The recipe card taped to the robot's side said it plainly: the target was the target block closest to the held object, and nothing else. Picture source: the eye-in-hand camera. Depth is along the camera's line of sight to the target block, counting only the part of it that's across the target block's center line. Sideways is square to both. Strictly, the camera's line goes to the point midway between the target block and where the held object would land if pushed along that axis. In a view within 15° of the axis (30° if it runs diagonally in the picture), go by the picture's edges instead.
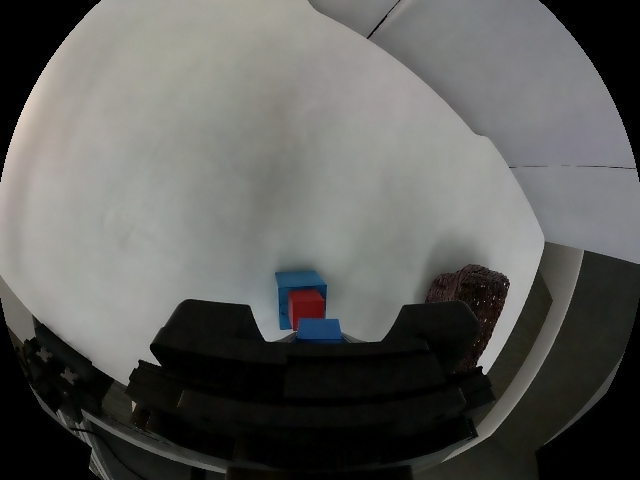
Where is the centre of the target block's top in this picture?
(308, 316)
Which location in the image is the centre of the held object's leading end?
(318, 334)
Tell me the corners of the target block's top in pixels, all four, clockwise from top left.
(292, 302), (324, 300), (323, 328), (293, 331)
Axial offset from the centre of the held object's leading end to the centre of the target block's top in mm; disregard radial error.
33.7 mm
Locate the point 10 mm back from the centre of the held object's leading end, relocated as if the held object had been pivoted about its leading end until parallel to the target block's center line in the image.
(321, 341)
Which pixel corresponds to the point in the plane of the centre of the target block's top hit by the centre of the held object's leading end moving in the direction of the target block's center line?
(308, 314)
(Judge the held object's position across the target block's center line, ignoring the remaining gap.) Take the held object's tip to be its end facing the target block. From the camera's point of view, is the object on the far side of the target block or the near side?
The near side
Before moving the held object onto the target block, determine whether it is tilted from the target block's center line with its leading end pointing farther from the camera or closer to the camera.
Farther
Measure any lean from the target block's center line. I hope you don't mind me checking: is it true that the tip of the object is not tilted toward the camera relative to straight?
Yes
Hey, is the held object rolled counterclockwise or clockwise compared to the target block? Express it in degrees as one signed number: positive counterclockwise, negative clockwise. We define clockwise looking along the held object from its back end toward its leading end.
-1
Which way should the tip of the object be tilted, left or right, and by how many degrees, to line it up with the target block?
Left, 13 degrees
